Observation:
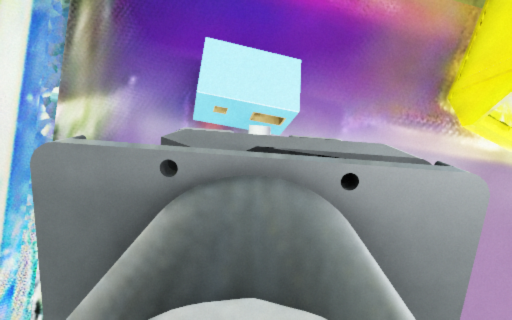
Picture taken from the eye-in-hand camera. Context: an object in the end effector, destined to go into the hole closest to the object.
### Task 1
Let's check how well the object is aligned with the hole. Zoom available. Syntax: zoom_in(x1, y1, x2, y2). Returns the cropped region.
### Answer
zoom_in(220, 60, 320, 160)
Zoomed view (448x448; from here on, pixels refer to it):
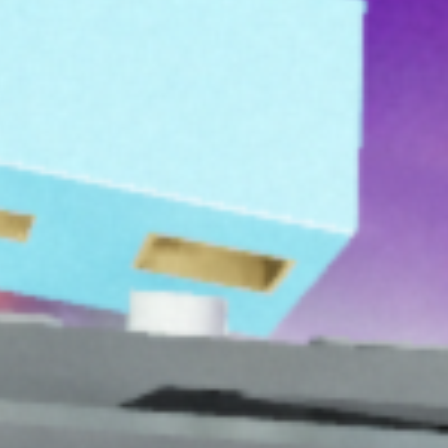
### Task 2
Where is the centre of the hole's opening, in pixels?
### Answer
(212, 264)
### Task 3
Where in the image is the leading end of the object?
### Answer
(178, 300)
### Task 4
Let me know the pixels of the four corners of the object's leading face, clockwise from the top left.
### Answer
(130, 290), (229, 298), (225, 311), (129, 303)
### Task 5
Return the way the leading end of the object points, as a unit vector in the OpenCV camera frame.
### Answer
[0.07, -0.96, 0.27]
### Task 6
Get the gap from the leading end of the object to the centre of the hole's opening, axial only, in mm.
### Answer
6.9
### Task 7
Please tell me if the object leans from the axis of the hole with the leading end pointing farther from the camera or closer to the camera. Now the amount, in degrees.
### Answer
4 degrees closer
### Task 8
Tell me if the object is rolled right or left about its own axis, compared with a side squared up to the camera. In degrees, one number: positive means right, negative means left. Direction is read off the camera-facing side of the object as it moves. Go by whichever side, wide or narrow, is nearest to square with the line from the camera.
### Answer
+2
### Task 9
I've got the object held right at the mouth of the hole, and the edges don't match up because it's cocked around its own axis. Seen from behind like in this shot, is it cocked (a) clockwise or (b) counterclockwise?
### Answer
b
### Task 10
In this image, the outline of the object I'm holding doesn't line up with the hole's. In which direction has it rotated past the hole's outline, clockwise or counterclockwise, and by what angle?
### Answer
Counterclockwise, 12°.
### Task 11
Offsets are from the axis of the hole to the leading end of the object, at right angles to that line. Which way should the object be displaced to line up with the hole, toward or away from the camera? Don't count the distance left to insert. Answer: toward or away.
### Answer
away
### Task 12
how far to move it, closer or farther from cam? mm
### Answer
farther, 2.3 mm
